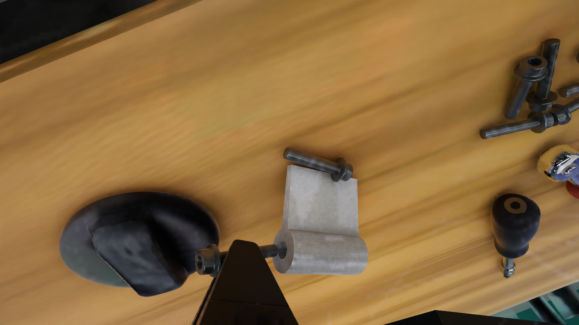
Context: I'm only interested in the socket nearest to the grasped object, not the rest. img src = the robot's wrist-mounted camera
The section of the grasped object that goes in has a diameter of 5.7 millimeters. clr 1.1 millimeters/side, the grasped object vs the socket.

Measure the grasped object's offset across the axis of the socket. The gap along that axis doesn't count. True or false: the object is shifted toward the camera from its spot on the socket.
False

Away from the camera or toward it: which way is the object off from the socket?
away

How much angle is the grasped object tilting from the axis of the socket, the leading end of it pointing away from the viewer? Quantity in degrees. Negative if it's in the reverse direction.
7

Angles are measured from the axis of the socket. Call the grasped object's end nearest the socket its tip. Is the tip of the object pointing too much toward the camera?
No

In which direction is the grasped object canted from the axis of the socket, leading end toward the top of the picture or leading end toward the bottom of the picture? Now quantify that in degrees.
up, 10°

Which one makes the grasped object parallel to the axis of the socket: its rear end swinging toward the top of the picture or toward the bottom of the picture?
up
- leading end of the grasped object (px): (274, 250)
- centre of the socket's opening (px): (282, 250)
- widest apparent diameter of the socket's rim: 18 px
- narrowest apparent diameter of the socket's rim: 8 px
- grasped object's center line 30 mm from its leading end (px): (214, 260)
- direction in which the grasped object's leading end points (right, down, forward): [0.78, 0.04, 0.62]
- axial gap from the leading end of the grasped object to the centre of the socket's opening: 2.1 mm
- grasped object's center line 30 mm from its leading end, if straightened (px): (212, 246)
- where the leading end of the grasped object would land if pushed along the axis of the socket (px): (278, 250)
